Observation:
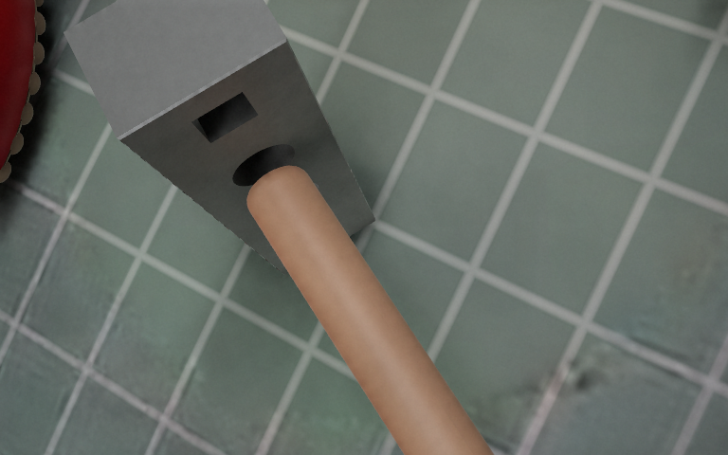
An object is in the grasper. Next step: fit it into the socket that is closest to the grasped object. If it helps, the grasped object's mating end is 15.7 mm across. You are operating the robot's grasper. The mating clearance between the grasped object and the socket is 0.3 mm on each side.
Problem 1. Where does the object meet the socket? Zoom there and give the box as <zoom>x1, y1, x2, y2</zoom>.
<zoom>140, 110, 420, 390</zoom>
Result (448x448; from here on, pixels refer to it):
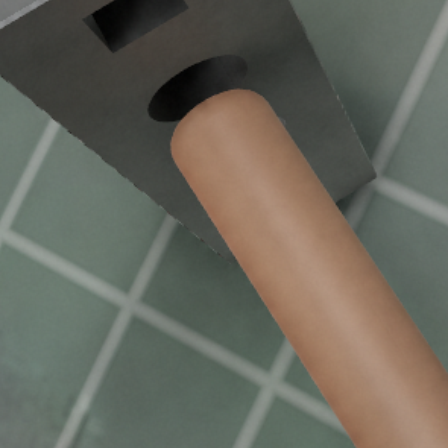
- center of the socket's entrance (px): (198, 89)
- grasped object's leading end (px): (209, 112)
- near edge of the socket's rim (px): (186, 68)
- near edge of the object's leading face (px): (199, 95)
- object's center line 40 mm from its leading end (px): (359, 344)
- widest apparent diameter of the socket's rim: 111 px
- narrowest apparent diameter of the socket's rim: 46 px
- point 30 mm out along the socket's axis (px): (294, 259)
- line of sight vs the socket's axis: 66°
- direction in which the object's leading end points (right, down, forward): [-0.54, -0.80, 0.27]
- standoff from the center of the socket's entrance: 5.9 mm
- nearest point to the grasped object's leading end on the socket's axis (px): (216, 121)
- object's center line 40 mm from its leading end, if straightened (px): (344, 352)
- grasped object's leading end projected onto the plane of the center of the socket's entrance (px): (190, 80)
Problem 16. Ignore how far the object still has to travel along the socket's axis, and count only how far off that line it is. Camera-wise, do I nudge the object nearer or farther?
farther
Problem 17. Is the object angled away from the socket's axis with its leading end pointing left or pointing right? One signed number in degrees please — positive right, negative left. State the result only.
-3
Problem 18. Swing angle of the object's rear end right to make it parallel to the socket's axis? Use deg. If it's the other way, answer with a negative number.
-3
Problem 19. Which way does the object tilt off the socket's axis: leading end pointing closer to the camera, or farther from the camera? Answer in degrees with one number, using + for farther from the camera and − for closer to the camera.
-1
